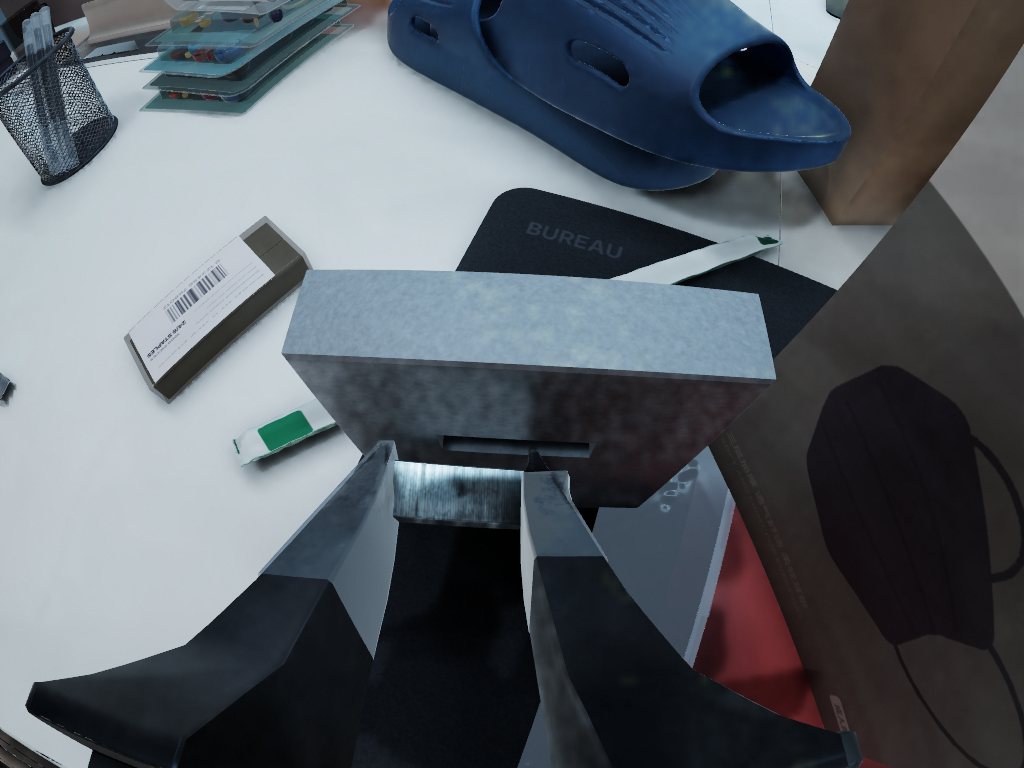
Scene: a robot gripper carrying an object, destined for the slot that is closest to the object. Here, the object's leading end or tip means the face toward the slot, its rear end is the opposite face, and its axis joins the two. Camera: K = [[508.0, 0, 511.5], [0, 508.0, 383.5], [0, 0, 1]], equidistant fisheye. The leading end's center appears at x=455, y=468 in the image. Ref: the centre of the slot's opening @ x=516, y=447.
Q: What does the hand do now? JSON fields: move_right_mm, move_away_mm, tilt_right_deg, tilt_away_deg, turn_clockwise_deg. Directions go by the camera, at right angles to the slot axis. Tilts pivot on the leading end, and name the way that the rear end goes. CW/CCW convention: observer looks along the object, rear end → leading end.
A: {"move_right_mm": 13.0, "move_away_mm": -3.1, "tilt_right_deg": -2, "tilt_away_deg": 1, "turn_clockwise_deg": -9}
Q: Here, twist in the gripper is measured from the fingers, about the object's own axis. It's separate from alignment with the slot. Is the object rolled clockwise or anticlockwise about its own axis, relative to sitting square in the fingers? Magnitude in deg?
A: clockwise, 9°
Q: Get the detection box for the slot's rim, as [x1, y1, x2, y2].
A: [436, 434, 596, 457]
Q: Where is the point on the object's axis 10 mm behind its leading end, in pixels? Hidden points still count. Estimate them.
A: x=453, y=512
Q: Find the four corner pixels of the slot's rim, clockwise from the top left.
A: x=436, y=434, x=596, y=443, x=589, y=457, x=442, y=450
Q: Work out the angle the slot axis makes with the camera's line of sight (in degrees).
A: 72°
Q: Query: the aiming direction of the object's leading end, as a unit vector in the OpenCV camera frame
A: [0.01, -0.89, 0.45]
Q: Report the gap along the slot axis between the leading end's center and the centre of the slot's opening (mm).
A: 5.0 mm
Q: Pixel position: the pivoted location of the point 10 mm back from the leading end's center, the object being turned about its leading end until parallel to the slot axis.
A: x=451, y=512
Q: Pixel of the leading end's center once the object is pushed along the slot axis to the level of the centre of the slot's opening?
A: x=457, y=447
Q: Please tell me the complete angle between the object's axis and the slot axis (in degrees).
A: 3°
